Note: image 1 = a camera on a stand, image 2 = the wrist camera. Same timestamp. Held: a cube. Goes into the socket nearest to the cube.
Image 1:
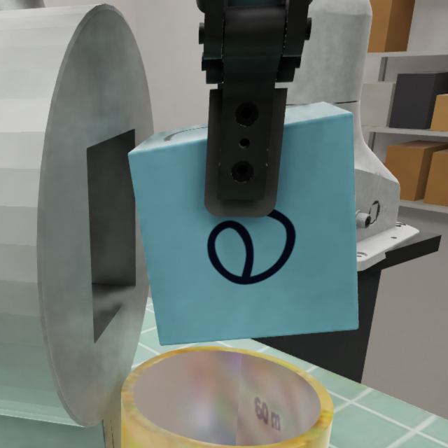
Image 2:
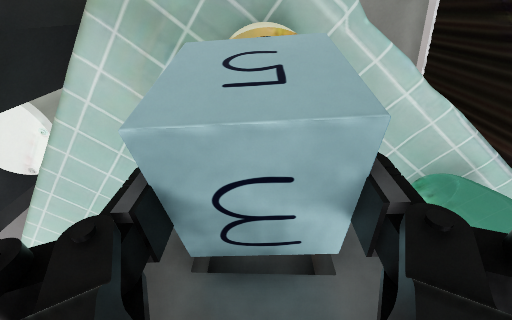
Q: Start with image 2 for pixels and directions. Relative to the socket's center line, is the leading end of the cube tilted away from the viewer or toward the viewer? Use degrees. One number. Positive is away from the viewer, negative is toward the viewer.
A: 10
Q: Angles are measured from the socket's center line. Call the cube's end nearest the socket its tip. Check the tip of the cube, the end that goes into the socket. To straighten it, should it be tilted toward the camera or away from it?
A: Toward the camera
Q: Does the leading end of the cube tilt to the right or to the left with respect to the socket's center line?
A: right
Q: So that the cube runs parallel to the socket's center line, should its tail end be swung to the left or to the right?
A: right
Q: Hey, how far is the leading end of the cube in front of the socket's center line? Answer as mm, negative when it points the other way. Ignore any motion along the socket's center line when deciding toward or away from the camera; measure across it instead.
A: -0.4
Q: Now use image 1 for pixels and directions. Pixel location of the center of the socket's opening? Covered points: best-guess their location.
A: (115, 230)
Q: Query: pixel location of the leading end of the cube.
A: (156, 232)
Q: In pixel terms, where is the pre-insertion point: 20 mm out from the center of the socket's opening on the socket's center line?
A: (164, 232)
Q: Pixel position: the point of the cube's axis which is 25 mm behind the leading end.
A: (220, 223)
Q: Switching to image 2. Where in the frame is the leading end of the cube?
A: (262, 192)
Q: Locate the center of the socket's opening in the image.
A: (262, 214)
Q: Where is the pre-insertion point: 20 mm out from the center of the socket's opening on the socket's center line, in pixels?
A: (263, 188)
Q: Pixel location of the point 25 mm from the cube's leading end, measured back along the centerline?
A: (259, 159)
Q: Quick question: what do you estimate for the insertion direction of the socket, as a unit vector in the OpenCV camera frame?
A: [-0.01, 0.83, 0.55]
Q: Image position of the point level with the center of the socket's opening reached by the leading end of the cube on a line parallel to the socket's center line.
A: (261, 214)
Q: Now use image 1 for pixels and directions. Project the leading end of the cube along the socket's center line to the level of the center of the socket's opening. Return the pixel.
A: (116, 230)
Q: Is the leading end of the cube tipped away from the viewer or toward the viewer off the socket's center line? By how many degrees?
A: 2° toward
